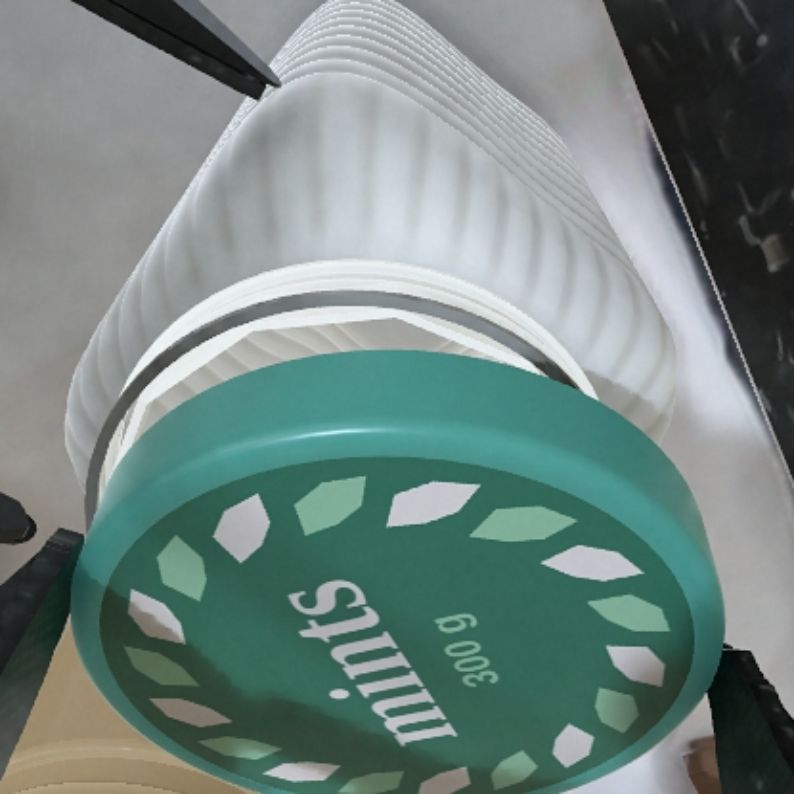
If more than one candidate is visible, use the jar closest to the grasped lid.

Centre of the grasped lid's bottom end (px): (399, 587)
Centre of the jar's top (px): (357, 540)
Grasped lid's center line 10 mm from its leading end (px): (397, 648)
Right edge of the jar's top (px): (627, 551)
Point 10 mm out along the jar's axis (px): (354, 584)
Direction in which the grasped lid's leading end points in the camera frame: [0.02, -0.59, 0.80]
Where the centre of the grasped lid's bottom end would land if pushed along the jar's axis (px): (400, 538)
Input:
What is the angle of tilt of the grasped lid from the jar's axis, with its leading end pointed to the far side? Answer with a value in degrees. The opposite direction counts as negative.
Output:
-10
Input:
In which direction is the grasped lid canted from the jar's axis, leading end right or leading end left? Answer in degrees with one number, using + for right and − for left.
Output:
1
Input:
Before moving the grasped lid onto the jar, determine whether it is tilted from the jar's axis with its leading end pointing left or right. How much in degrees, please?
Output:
Right, 1°
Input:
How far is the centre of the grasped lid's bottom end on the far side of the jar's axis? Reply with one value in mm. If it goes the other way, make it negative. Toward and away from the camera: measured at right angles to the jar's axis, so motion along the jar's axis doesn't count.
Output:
-0.8
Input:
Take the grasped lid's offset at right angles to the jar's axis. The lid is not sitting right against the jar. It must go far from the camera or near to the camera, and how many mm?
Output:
Far from the camera, by 0.8 mm.
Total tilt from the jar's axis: 10°
